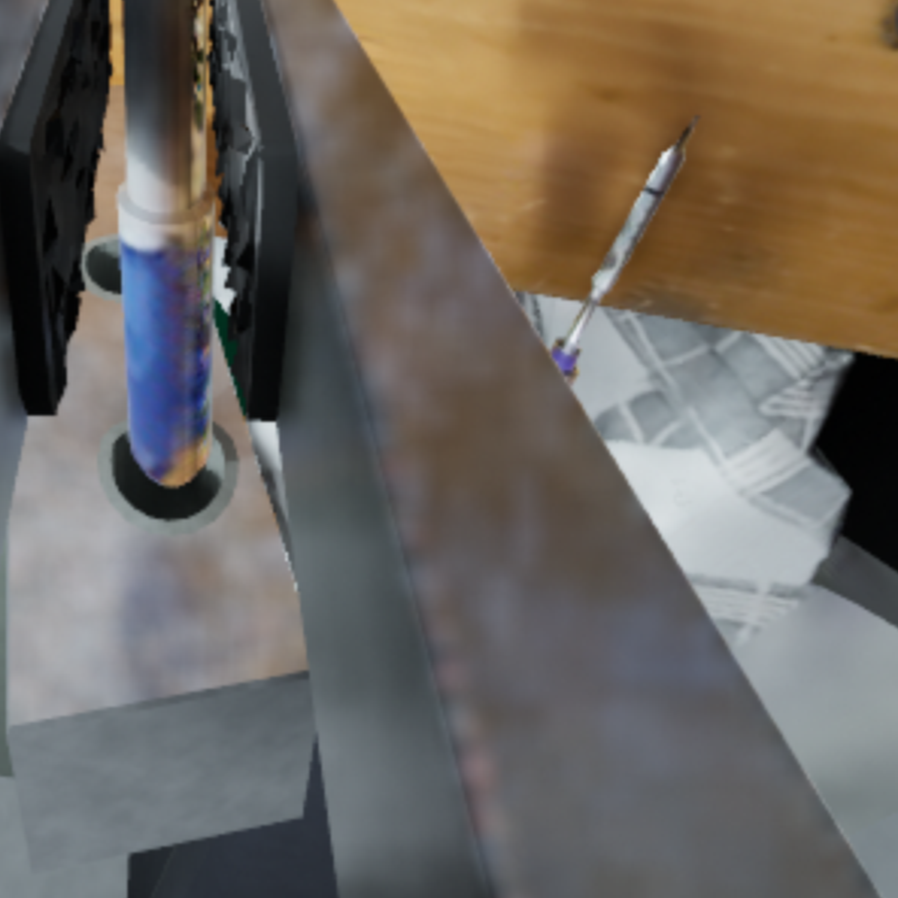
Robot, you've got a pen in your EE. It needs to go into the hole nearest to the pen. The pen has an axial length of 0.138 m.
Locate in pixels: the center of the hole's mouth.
(166, 463)
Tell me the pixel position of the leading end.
(170, 463)
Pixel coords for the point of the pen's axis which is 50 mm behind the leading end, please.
(167, 169)
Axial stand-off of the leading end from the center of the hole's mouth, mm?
5 mm
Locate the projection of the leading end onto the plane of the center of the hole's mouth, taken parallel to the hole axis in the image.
(170, 484)
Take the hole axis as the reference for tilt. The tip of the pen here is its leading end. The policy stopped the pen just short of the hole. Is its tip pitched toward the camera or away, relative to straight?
Its tip is pitched toward the camera.
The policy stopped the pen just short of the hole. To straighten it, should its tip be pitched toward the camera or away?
Its tip should be pitched away from the camera.
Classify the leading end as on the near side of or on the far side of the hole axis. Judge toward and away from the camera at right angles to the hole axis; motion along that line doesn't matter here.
Near side
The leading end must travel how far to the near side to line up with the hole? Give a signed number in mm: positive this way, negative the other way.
-3
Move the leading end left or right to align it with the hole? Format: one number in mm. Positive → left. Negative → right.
0
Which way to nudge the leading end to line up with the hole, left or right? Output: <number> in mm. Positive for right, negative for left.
0
